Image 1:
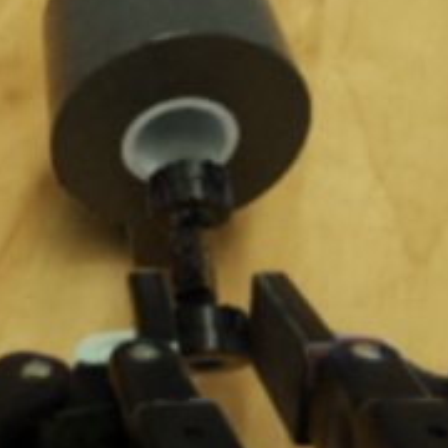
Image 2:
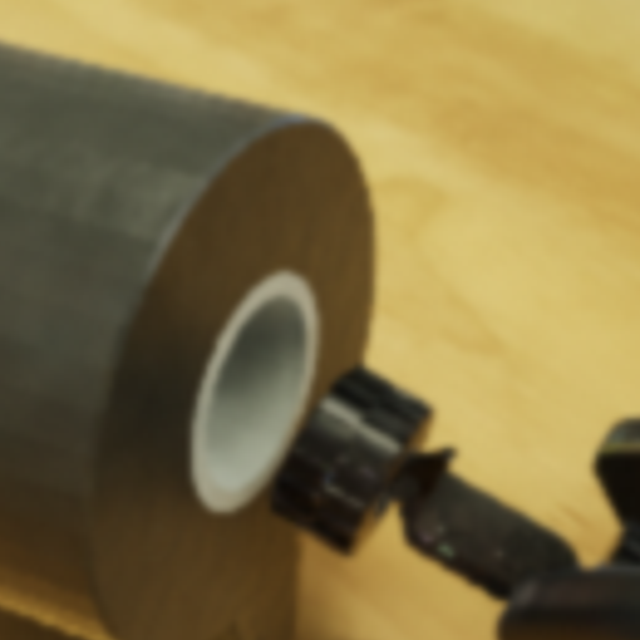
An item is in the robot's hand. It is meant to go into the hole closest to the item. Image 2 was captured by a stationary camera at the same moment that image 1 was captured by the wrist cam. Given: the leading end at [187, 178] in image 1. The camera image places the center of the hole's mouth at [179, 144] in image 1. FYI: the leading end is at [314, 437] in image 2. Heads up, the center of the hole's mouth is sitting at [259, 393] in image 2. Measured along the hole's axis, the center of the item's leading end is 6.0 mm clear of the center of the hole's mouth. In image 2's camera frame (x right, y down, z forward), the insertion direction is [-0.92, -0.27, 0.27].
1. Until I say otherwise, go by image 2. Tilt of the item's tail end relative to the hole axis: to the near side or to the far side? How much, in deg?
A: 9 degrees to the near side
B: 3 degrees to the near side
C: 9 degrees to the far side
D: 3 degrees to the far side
C
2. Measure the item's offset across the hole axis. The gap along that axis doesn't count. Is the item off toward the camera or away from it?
away
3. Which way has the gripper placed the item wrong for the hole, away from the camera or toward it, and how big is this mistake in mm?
Away from the camera, 5.8 mm.
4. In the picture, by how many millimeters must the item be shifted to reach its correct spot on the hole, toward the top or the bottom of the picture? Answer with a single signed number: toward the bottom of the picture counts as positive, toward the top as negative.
-3.0 mm
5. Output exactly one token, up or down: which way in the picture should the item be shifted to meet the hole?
up
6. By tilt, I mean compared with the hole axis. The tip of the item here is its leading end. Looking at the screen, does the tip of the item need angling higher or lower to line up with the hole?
Lower
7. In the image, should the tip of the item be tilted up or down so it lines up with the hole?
down
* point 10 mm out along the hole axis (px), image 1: [186, 172]
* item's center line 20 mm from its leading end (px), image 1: [194, 250]
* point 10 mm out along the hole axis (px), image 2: [335, 416]
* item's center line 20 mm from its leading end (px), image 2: [457, 520]
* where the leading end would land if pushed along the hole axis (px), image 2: [270, 423]
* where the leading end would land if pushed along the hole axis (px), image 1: [183, 162]
